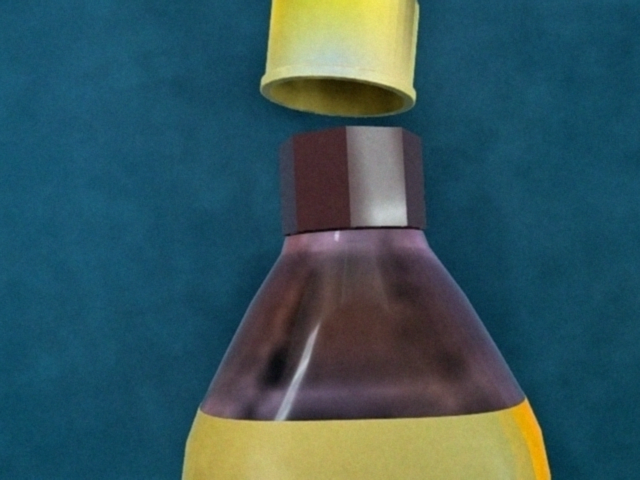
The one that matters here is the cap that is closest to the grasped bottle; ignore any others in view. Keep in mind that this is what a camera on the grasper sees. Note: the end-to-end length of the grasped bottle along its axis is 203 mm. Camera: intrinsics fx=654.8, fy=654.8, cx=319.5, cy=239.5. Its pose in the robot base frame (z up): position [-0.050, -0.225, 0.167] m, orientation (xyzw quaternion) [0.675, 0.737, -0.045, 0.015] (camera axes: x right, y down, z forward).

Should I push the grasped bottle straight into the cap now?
Not yet. Swing the grasped bottle's tail end 8 degrees left, pivoting on its leading end. Shift the grasped bottle 3.1 mm left and 12.0 mm farther from the camera. Then slide it straight in.

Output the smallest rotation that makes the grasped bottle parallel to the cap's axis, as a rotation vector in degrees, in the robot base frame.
[0, 1, -8]

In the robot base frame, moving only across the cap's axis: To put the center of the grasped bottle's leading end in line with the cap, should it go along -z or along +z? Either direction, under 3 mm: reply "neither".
-z

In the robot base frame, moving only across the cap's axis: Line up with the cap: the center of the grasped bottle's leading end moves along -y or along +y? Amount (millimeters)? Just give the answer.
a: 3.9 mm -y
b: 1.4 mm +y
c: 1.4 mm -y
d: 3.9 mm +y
a

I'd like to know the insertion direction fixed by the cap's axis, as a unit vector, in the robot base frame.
[-1.00, 0.00, 0.00]

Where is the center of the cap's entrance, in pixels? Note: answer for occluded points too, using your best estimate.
[337, 98]

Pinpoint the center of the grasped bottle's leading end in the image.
[349, 141]

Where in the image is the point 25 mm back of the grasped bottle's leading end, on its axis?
[355, 272]

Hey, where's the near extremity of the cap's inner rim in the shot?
[338, 79]

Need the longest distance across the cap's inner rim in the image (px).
135

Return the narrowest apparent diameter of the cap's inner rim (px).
35

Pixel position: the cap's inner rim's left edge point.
[269, 93]

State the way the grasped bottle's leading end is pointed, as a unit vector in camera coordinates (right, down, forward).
[-0.04, -1.00, 0.06]

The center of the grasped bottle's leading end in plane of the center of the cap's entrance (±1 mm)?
no

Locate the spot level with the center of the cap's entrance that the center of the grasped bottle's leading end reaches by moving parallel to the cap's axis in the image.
[354, 84]

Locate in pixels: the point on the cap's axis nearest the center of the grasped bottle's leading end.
[332, 151]

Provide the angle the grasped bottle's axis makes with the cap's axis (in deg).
8
